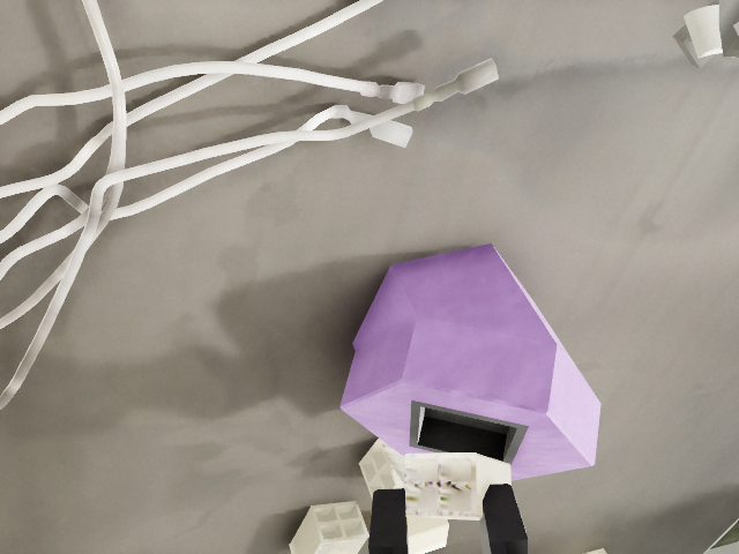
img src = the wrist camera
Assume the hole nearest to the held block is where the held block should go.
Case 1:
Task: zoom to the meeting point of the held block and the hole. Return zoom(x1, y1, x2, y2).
zoom(370, 364, 560, 554)
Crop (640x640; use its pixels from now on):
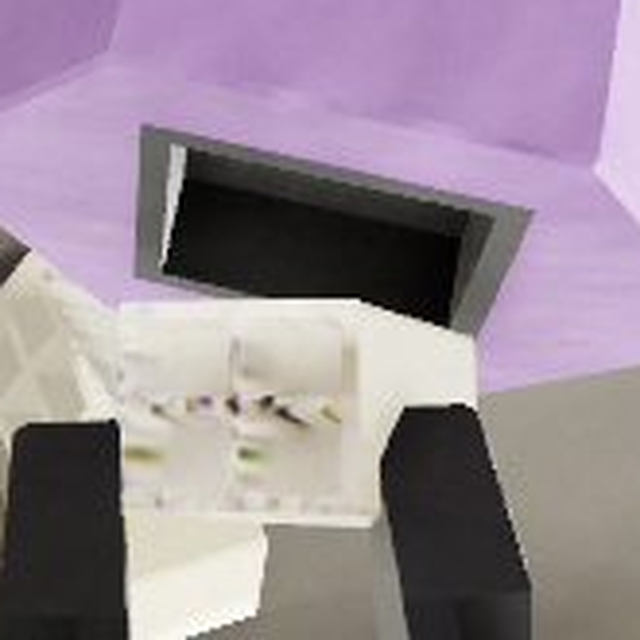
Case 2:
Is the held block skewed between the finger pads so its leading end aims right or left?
right
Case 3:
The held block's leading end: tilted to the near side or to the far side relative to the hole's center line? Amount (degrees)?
11 deg to the near side
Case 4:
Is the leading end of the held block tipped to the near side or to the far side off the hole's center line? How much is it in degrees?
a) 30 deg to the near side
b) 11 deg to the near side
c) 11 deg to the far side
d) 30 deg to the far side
b
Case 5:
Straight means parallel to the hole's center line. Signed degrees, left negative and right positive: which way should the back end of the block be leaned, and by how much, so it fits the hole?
-11°
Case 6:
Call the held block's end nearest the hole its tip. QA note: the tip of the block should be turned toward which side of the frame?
Right
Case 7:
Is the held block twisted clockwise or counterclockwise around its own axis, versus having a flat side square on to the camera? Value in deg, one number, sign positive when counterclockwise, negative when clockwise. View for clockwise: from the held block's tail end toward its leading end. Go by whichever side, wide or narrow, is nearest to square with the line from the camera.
22
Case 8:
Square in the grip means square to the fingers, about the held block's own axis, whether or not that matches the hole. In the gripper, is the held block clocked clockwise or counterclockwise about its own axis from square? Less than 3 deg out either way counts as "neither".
counterclockwise
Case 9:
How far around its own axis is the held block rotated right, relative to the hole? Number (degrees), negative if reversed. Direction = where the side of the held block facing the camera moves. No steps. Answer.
-25
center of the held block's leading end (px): (302, 319)
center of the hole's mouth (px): (316, 247)
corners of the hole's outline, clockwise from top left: (171, 144), (497, 216), (445, 338), (161, 273)
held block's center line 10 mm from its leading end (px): (302, 465)
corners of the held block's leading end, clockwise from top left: (120, 302), (358, 299), (474, 335), (254, 336)
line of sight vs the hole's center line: 71 deg
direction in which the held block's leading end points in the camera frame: [0.04, -0.95, 0.32]
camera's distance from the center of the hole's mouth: 19.2 cm
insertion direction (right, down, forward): [0.24, -0.85, 0.48]
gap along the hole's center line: 5.6 mm
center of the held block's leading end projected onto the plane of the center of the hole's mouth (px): (317, 245)
